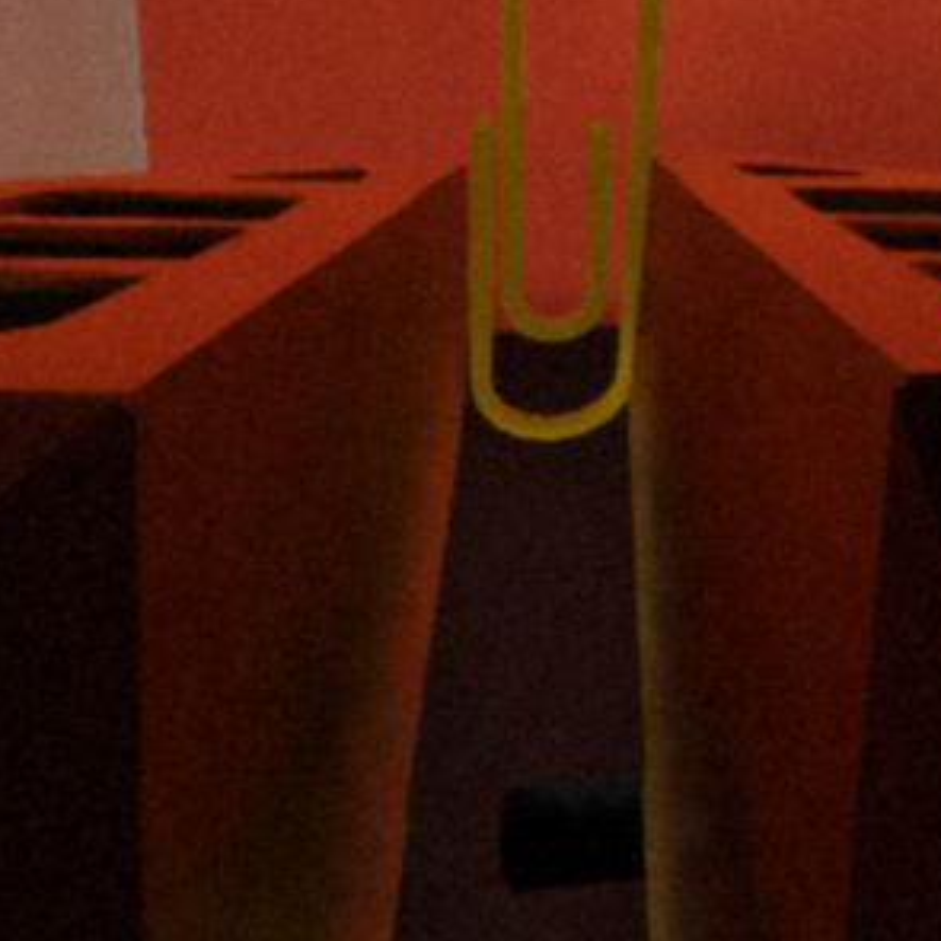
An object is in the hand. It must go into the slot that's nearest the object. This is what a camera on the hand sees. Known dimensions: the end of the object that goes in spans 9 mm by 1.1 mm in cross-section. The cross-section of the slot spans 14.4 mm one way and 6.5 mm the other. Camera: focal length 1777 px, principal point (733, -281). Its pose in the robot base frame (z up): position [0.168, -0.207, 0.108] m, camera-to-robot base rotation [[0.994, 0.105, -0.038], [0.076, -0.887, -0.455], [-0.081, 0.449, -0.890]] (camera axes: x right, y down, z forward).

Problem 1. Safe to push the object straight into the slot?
Not yet. Move the object 4.8 mm right. Then slide it straight in.
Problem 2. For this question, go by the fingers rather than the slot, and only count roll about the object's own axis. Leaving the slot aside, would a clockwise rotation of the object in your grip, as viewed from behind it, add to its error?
No
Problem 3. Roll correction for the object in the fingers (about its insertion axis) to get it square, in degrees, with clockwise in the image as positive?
5.5°
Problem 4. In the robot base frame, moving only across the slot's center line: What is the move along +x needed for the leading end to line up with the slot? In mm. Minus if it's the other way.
4.8
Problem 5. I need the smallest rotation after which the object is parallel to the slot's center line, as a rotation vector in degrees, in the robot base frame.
[1, 0, -1]
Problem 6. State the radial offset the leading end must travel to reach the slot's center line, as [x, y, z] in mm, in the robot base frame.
[4.8, 0.0, -0.2]
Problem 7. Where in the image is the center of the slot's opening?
(612, 827)
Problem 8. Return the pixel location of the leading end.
(553, 435)
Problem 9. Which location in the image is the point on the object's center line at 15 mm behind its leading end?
(558, 222)
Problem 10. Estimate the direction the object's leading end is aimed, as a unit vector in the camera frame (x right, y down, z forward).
[-0.06, 0.90, 0.44]
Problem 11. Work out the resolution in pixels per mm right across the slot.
15.9
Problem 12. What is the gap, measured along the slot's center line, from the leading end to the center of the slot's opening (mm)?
34.4 mm
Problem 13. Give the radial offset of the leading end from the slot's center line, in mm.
4.8 mm
